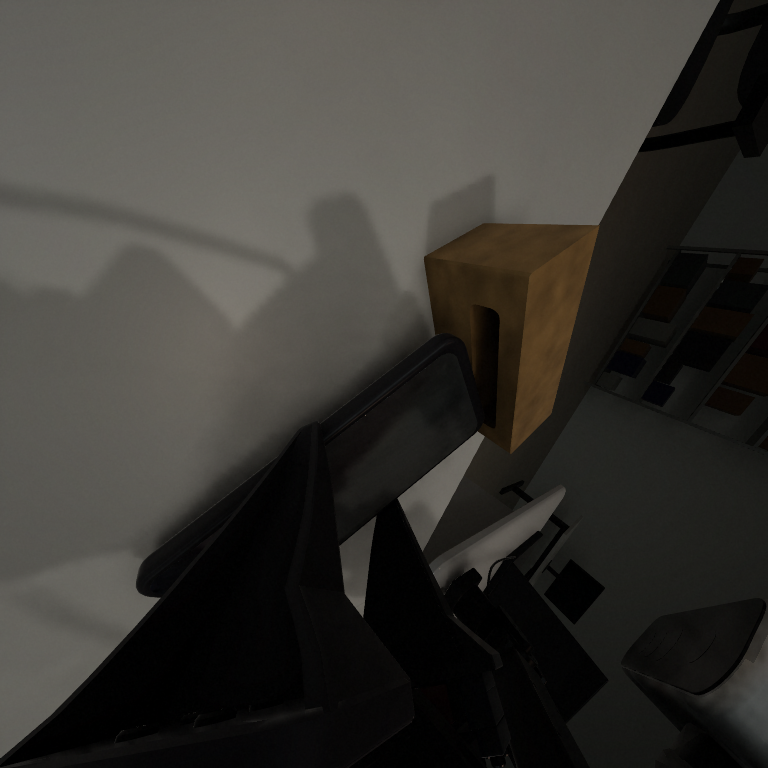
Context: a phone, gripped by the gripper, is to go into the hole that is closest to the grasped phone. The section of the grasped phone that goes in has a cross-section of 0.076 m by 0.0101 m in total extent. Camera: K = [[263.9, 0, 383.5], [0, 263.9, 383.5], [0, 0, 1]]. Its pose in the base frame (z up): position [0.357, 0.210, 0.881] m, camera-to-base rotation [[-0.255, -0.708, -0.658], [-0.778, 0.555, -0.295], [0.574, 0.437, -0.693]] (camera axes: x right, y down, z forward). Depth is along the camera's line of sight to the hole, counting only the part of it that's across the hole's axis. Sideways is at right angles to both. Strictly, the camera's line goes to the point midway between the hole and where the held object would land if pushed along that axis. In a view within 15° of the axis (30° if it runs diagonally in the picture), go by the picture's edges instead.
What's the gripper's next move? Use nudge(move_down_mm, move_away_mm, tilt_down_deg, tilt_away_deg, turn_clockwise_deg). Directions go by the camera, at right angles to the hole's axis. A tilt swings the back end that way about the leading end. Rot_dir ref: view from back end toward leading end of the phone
nudge(2.2, -0.5, 0, -12, 1)
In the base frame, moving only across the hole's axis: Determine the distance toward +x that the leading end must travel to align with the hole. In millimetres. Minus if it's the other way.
-0.8
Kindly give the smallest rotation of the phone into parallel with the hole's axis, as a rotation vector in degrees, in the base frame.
[7, 0, -10]
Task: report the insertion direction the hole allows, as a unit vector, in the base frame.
[0.00, -1.00, 0.00]
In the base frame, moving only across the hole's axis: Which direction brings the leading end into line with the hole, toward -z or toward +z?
+z
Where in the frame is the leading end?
(472, 381)
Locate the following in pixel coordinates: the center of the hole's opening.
(484, 376)
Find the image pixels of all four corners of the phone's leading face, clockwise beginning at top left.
(452, 331), (466, 338), (487, 419), (476, 410)
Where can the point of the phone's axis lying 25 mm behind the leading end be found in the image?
(435, 410)
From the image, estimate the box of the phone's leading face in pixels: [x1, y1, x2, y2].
[452, 331, 487, 419]
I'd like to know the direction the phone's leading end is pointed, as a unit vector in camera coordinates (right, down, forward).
[0.79, -0.61, 0.09]
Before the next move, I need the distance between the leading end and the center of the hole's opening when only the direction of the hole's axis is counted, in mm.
6.9
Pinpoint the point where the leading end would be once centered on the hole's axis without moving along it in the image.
(475, 383)
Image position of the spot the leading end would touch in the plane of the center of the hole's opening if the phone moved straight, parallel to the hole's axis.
(481, 373)
